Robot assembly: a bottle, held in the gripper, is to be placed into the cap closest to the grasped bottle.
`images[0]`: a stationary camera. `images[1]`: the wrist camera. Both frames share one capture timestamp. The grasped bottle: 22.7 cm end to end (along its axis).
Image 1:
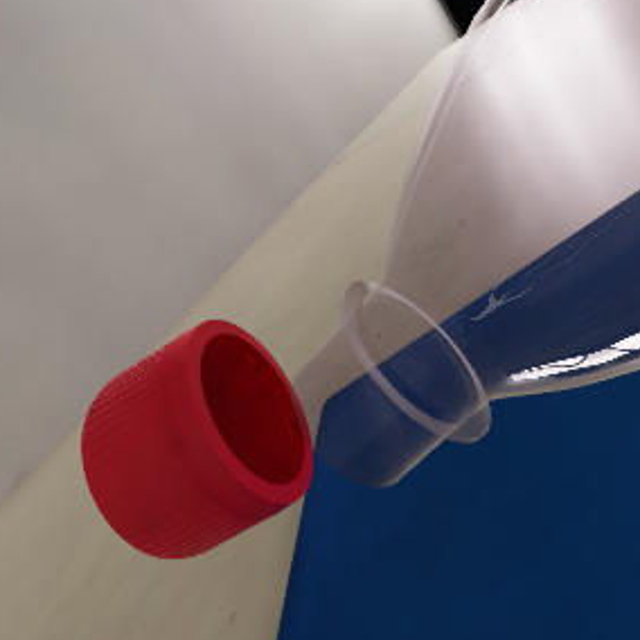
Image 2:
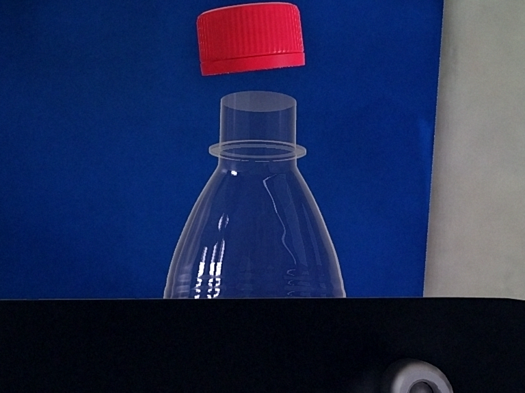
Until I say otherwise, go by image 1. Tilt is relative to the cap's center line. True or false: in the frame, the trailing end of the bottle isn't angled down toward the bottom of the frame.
True

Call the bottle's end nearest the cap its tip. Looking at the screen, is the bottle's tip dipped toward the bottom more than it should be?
Yes

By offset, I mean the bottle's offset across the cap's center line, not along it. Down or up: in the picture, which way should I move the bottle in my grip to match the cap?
up

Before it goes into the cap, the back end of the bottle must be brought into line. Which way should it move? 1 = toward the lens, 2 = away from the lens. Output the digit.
2

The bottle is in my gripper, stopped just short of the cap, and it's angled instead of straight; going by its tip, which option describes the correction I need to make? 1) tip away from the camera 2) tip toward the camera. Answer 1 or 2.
2

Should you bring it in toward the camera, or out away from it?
In toward the camera

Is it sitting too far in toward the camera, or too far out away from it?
Too far out away from it
